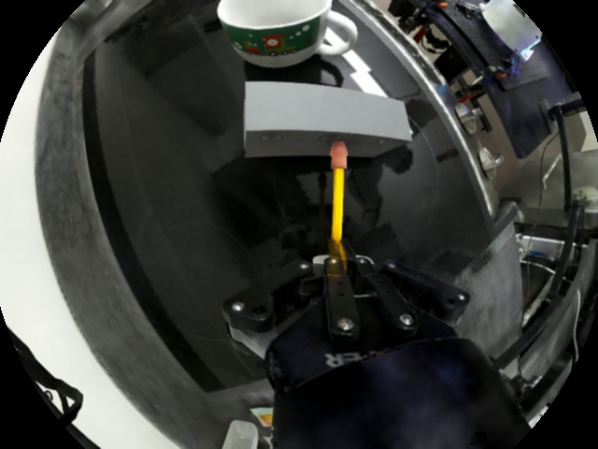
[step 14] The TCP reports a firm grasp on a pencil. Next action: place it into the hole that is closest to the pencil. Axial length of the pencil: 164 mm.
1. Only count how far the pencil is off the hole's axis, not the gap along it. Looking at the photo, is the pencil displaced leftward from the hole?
No
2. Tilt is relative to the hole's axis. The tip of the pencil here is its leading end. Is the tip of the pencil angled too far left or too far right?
Too far right
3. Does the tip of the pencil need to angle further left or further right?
Further left
